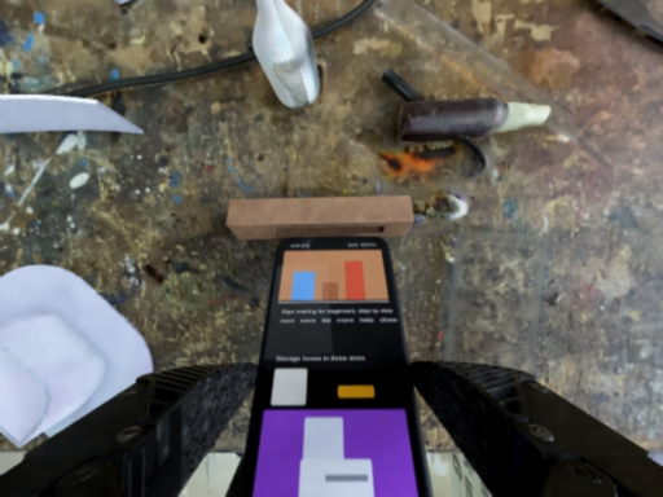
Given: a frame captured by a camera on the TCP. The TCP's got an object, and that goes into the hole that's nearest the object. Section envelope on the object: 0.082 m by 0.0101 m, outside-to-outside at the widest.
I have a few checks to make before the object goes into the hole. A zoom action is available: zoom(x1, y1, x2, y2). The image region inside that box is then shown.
zoom(160, 107, 550, 497)
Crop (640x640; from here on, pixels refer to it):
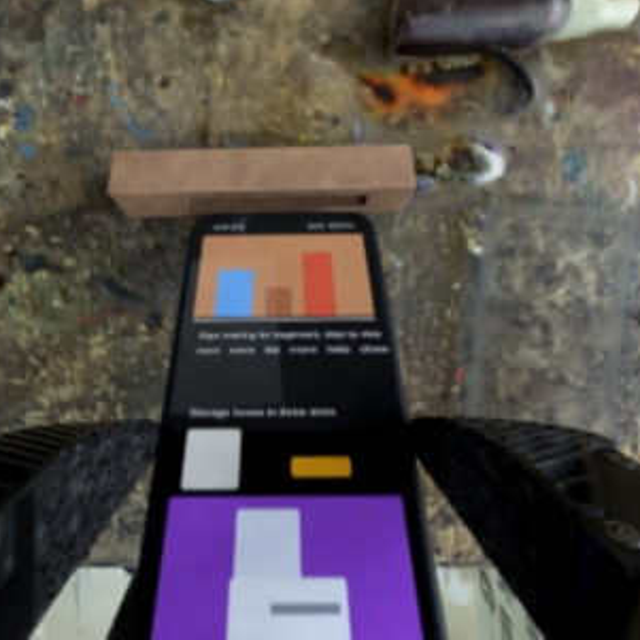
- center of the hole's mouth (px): (276, 202)
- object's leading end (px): (282, 216)
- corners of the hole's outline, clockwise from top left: (184, 198), (369, 194), (364, 206), (190, 209)
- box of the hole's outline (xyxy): [184, 194, 369, 209]
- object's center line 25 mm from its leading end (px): (283, 264)
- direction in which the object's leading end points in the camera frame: [0.00, -0.82, 0.57]
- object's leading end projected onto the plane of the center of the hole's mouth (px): (282, 202)
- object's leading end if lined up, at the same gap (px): (277, 216)
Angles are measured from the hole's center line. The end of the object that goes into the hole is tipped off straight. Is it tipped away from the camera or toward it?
away
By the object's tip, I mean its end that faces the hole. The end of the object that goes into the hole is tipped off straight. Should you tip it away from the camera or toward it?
toward
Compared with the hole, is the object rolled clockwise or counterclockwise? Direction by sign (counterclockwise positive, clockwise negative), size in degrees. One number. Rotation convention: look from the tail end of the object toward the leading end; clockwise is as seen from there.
0
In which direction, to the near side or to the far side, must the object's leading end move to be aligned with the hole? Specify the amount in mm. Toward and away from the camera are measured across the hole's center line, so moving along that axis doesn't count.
Unclear from this view: probably between 6 mm to the near side and 4 mm to the far side. A closer look or another angle would help.
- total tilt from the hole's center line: 12°
